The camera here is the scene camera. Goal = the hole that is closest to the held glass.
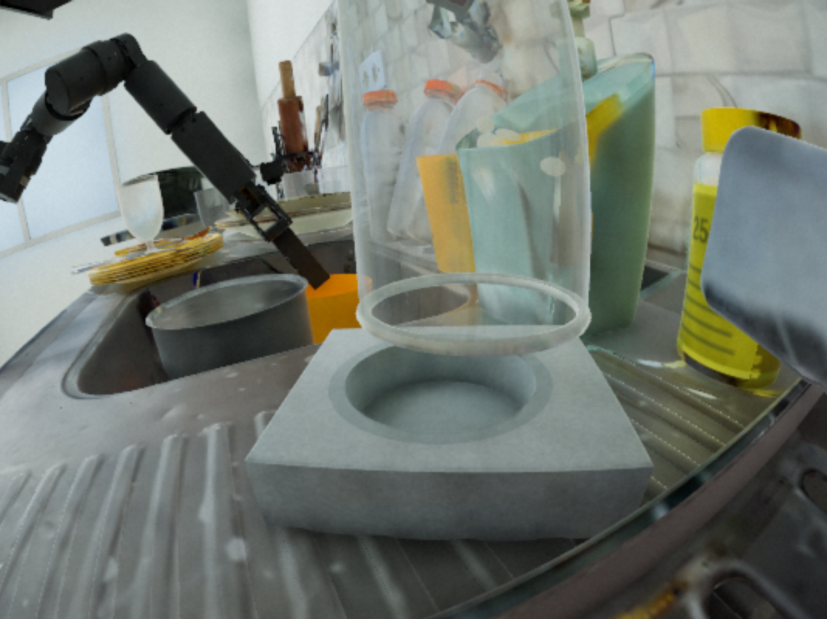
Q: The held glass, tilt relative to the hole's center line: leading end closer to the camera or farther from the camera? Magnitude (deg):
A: Closer, 1.0°
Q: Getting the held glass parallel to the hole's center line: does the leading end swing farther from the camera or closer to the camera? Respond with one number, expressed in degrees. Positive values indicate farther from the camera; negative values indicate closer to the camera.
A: 1.0
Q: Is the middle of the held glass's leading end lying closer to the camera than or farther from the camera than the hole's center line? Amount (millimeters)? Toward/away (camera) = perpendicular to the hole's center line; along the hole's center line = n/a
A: Closer, 23.1 mm
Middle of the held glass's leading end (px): [473, 311]
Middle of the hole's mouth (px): [440, 376]
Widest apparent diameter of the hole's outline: 192 px
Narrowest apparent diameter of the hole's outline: 94 px
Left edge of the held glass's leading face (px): [359, 313]
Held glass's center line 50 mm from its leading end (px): [464, 113]
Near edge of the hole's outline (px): [436, 432]
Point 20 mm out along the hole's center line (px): [438, 321]
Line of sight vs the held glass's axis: 71.8°
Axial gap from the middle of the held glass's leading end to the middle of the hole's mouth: 31.3 mm
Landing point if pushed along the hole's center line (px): [472, 413]
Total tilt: 1.3°
